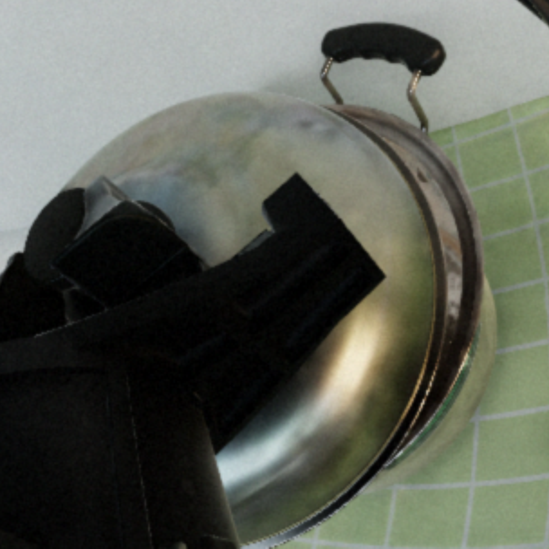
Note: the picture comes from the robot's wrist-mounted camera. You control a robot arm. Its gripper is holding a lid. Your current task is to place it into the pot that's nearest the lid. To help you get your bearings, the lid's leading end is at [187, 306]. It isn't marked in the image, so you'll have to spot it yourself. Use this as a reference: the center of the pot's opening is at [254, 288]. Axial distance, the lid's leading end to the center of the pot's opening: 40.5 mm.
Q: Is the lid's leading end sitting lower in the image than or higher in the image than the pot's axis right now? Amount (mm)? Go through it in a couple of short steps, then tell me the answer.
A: Leading end at [187, 306], pot at [254, 288]
Gap along the axis ≈ 40.5 mm
Pushed straight in, it lands at [240, 333]
Its miss has a component of 46.7 px toward the bottom of the picture
Scale that way ≈ 2.03 px/mm
Offset = 46.7 / 2.03 = 23.0 mm
Answer: 23.0 mm lower
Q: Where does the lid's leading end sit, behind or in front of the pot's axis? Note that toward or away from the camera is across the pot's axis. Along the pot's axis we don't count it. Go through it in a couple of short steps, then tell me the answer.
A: Leading end at [187, 306], pot at [254, 288]
Gap along the axis ≈ 40.5 mm
Pushed straight in, it lands at [240, 333]
Its miss has a component of 12.1 px toward the viewer
Scale that way ≈ 1.53 px/mm
Offset = 12.1 / 1.53 = 7.9 mm
Answer: In front
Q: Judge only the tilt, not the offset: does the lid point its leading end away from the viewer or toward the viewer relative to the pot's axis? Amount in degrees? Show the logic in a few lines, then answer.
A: If it were straight, the lid would be seen about 46° from end-on
It's seen about 39° from end-on
Its back end leans 46 - 39 = 7° toward the viewer, so its leading end points away from the viewer
Answer: 7° away
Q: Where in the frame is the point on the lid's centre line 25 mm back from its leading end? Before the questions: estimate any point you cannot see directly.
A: [152, 287]
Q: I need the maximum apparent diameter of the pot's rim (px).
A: 434
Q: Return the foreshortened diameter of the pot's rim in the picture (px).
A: 336
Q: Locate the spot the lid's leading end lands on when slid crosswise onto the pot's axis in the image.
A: [205, 255]
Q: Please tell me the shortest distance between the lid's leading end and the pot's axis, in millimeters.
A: 24.3
